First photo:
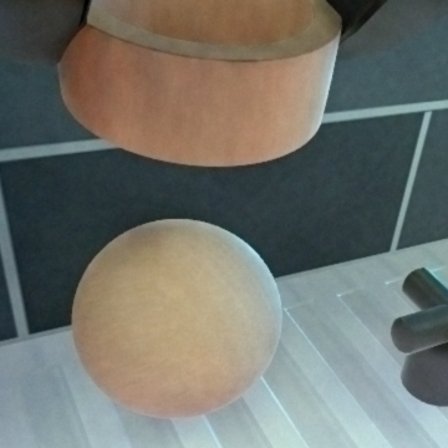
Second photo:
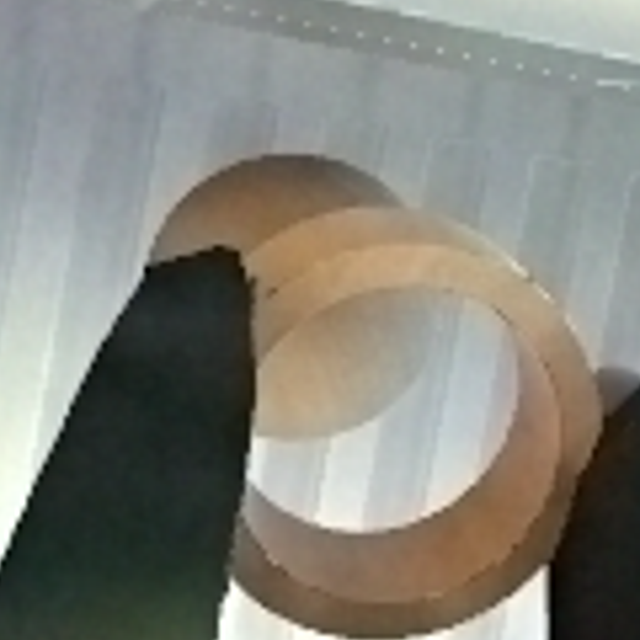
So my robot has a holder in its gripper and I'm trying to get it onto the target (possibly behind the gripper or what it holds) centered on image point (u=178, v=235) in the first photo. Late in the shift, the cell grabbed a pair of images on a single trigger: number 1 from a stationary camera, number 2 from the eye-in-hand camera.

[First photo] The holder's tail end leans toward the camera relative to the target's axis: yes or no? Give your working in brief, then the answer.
Leading end at [196, 92]
10 mm back along its center line: [200, 31]
If it were straight, that would be at [198, 27]
The difference has a component of 2.4 px toward the camera
At about 2.04 px/mm, that's 2.4 / 2.04 = 1.2 mm
Its tail end leans asin(1.2 / 10) = 7° that way, so its leading end points away from the camera
Final answer: yes
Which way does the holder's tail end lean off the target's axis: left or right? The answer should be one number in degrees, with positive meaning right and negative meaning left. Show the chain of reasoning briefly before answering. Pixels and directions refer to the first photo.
Leading end at [196, 92]
10 mm back along its center line: [200, 31]
If it were straight, that would be at [198, 27]
The difference has a component of 2.3 px right
At about 6.8 px/mm, that's 2.3 / 6.8 = 0.3 mm
Its tail end leans asin(0.3 / 10) = 2° that way, so its leading end points left
Final answer: 2
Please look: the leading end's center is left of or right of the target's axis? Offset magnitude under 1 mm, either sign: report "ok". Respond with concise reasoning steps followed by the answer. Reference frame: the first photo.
Leading end at [196, 92], target at [178, 235]
Gap along the axis ≈ 28.1 mm
Pushed straight on, it lands at [193, 239]
Its miss has a component of 15.5 px right
Scale that way ≈ 5.42 px/mm
Offset = 15.5 / 5.42 = 2.9 mm
Final answer: right
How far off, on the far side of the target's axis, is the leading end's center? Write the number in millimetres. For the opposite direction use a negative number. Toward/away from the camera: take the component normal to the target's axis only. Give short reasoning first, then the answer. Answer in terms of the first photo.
The first photo: leading end at [196, 92], target at [178, 235]
The second photo: leading end at [373, 391], target at [315, 319]
Let g be the gap along the axis, d the offset away from the first photo's camera, and s the offset to the right in the first photo
s ≈ 2.9 mm
In the first photo it looks 22.8 mm out along the axis: 0.83 g + 0.55 d - 0.01 s = 22.8
In the second photo it looks -0.3 mm across the axis (right is positive): 0.95 d + 0.32 s = -0.3
Solving: g = 28.4 mm, d = -1.3 mm
Final answer: -1.3
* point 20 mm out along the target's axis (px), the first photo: [178, 136]
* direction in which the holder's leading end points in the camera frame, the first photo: [-0.17, 0.70, 0.70]
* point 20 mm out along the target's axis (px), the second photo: [343, 352]
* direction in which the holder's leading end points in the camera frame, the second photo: [-0.20, -0.19, 0.96]
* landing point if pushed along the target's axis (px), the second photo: [329, 338]
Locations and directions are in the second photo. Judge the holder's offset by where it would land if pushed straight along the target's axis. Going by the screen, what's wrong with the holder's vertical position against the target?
It's low
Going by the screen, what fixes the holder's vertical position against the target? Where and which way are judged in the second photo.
Bring it higher
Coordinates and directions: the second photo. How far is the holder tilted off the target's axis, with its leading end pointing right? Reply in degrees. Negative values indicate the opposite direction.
2
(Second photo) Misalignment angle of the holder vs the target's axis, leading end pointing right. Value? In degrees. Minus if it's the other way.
2
